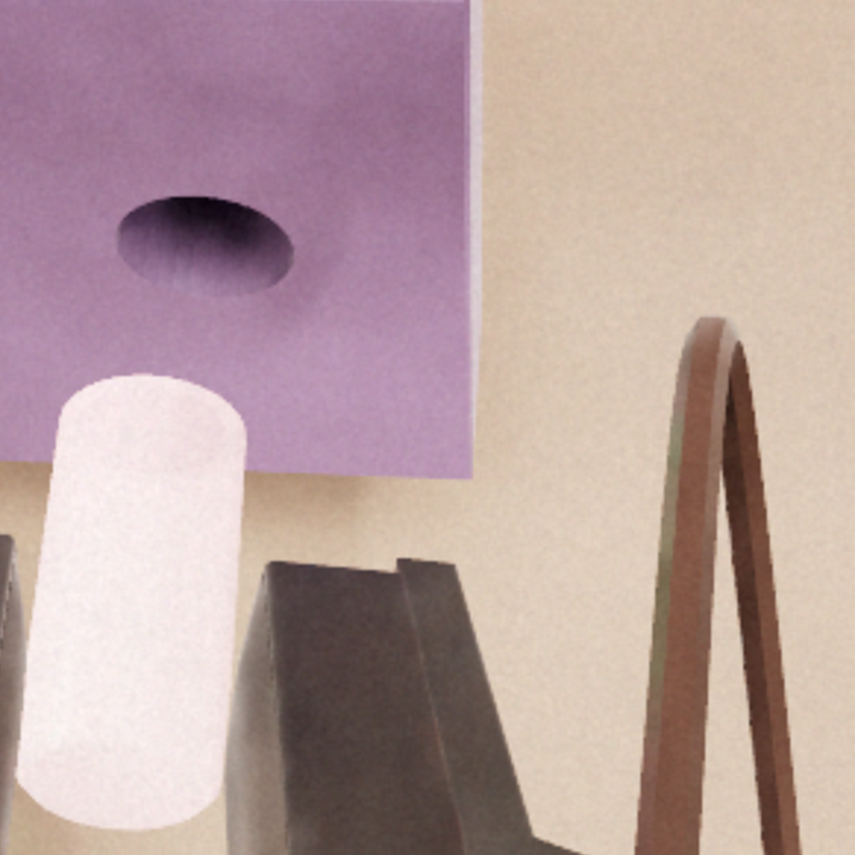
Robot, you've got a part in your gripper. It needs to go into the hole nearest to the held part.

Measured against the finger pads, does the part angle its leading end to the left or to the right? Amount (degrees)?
1 degree right
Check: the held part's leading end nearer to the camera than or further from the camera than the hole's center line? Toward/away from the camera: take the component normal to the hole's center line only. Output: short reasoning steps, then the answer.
Leading end at (152, 431), hole at (204, 248)
Gap along the axis ≈ 24.7 mm
Pushed straight in, it lands at (185, 184)
Its miss has a component of 60.6 px nearer to the camera
Scale that way ≈ 6.34 px/mm
Offset = 60.6 / 6.34 = 9.6 mm
=> nearer
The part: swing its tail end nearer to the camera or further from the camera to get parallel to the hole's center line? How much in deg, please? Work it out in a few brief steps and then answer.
Leading end at (152, 431)
30 mm back along its center line: (120, 757)
If it were straight, that would be at (107, 774)
The difference has a component of 15.7 px nearer to the camera
At about 4.53 px/mm, that's 15.7 / 4.53 = 3.5 mm
Its tail end leans asin(3.5 / 30) = 7° that way, so its leading end points further from the camera
=> 7 degrees further
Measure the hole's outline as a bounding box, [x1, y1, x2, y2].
[115, 196, 294, 297]
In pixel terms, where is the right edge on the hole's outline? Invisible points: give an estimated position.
(294, 260)
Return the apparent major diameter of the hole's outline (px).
180
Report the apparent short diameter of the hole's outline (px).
99
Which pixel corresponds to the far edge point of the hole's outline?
(198, 296)
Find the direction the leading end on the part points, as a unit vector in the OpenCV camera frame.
[0.05, -0.84, 0.55]
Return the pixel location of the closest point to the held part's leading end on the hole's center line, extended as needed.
(174, 487)
